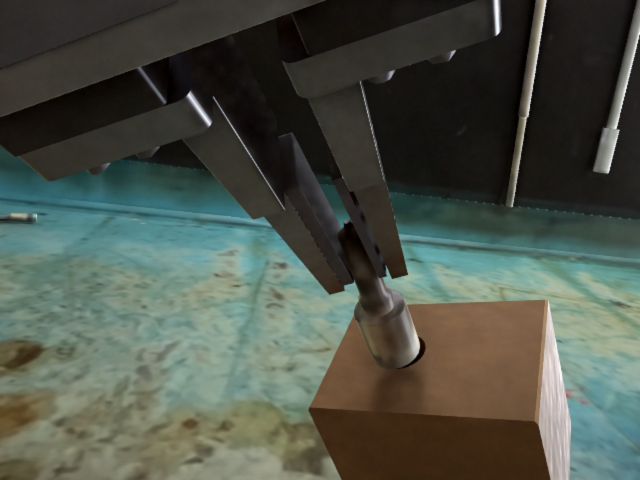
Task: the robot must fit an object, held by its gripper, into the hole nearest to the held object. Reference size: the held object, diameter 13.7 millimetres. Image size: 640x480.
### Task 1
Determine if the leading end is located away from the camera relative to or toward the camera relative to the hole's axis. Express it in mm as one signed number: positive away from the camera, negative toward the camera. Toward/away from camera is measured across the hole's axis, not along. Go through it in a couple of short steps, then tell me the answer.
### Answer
Leading end at (395, 350), hole at (400, 350)
Gap along the axis ≈ 5.8 mm
Pushed straight in, it lands at (401, 365)
Its miss has a component of 13.9 px toward the camera
Scale that way ≈ 2.33 px/mm
Offset = 13.9 / 2.33 = 6.0 mm
So: -6.0
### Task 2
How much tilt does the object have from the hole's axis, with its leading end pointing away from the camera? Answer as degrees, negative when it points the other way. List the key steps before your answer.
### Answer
Leading end at (395, 350)
30 mm back along its center line: (364, 269)
If it were straight, that would be at (364, 261)
The difference has a component of 7.1 px toward the camera
At about 2.03 px/mm, that's 7.1 / 2.03 = 3.5 mm
Its back end leans asin(3.5 / 30) = 7° that way, so its leading end points away from the camera
So: +7
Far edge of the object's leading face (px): (389, 333)
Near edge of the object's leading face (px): (401, 368)
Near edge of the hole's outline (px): (406, 367)
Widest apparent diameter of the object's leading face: 50 px
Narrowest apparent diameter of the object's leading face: 37 px
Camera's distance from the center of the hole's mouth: 16.9 cm
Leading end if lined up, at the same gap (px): (395, 335)
